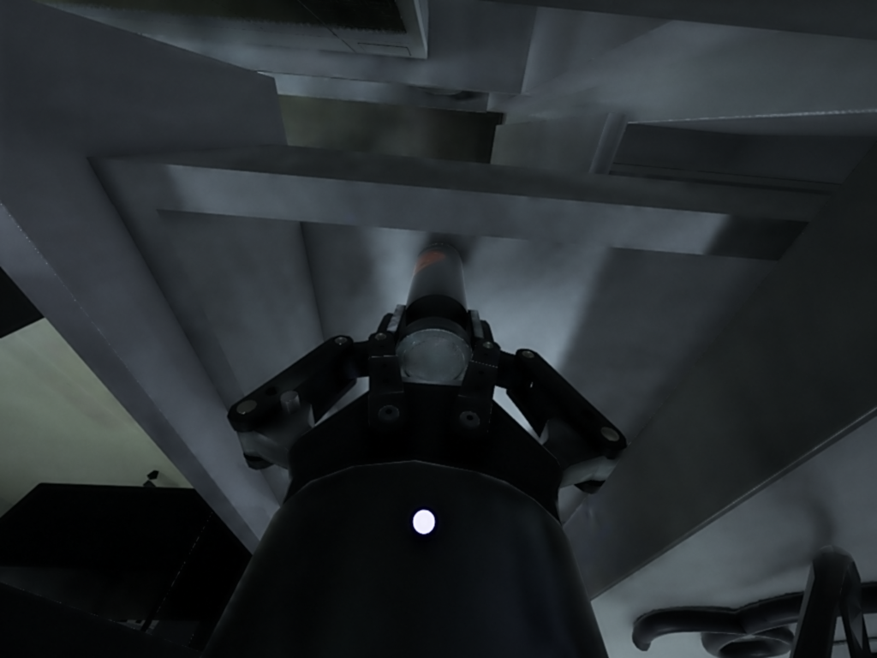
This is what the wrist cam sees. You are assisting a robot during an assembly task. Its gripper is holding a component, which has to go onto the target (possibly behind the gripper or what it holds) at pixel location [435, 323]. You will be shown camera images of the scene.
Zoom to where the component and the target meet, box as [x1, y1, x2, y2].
[330, 260, 490, 420]
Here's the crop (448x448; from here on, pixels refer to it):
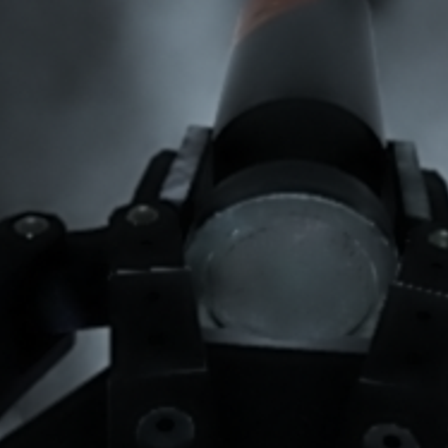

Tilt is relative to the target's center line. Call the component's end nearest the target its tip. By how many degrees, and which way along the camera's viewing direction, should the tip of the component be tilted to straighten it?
4° toward the camera

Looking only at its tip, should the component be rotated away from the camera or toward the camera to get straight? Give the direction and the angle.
Toward the camera, 4°

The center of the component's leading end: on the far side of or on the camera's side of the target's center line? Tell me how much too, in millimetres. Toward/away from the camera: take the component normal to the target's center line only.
2.1 mm to the far side

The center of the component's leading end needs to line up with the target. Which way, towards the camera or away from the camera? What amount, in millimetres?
2.1 mm towards
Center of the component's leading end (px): [291, 249]
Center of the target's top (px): [296, 178]
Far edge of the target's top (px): [293, 250]
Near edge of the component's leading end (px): [295, 158]
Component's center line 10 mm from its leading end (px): [289, 280]
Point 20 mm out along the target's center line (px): [294, 235]
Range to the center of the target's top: 17.1 cm
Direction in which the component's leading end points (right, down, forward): [0.01, -0.52, 0.85]
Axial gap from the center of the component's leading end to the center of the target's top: 22.0 mm
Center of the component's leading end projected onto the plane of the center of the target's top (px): [294, 186]
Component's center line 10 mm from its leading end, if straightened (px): [290, 283]
